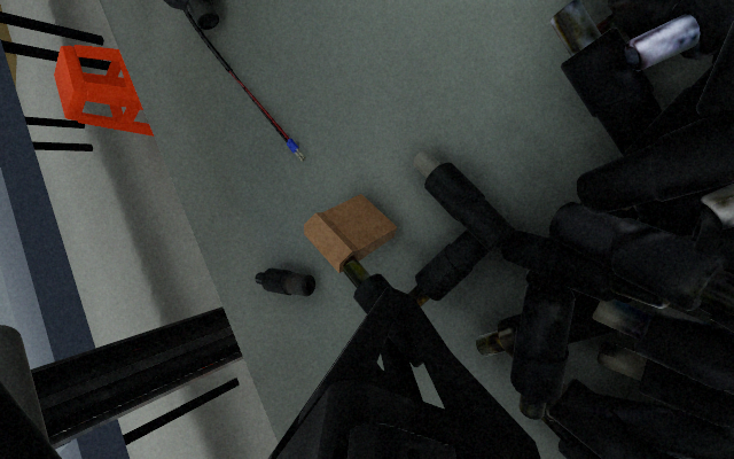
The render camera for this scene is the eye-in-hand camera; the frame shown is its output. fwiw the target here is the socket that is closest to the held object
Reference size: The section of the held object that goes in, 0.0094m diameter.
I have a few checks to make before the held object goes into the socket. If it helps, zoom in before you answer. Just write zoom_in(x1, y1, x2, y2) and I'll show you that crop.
zoom_in(300, 230, 420, 350)
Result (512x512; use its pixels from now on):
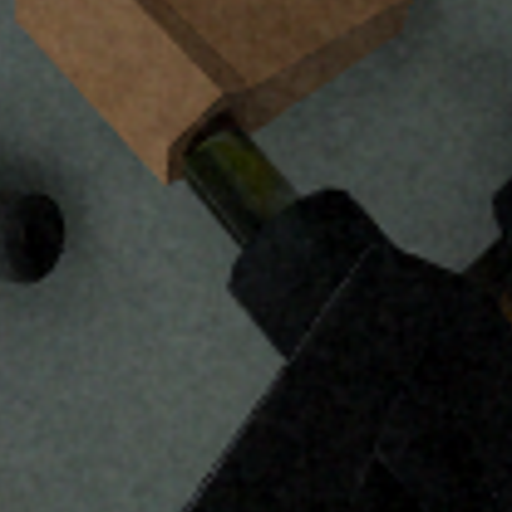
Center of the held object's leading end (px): [211, 152]
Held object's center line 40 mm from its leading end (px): [436, 414]
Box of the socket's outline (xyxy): [183, 103, 248, 164]
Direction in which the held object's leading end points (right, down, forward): [-0.62, -0.66, 0.42]
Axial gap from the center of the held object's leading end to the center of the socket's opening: 2.3 mm
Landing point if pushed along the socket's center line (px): [199, 139]
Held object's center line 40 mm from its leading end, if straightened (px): [447, 405]
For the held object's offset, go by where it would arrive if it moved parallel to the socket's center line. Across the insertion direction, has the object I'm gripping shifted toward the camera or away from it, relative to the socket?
It has shifted toward the camera.
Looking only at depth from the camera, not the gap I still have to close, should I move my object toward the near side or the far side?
Toward the far side.
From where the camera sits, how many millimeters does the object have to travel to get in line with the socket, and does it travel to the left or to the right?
1.9 mm, to the right
